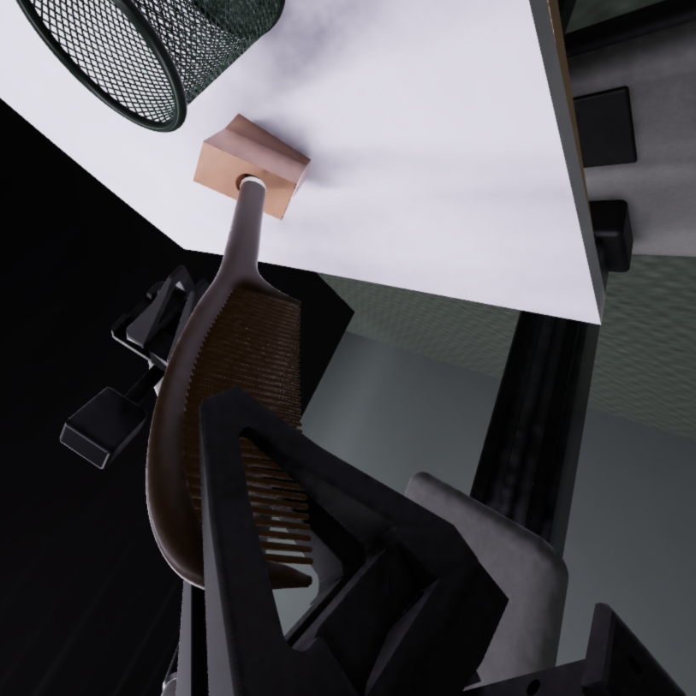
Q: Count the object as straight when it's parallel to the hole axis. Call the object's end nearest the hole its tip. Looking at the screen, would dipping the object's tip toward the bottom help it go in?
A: Yes
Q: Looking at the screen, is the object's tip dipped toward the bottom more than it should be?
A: No
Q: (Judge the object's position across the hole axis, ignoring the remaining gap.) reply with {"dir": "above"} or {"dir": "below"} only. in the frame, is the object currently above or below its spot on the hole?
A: {"dir": "above"}
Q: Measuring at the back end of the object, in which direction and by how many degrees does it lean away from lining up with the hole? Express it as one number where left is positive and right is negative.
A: -12°
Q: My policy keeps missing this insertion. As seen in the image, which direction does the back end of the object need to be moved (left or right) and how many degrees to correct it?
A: Left, 12 degrees
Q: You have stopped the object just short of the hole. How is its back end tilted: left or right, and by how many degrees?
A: Right, 12°
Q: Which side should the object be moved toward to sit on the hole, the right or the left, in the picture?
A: left
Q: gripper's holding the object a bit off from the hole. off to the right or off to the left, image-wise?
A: to the right
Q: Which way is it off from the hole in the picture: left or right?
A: Right
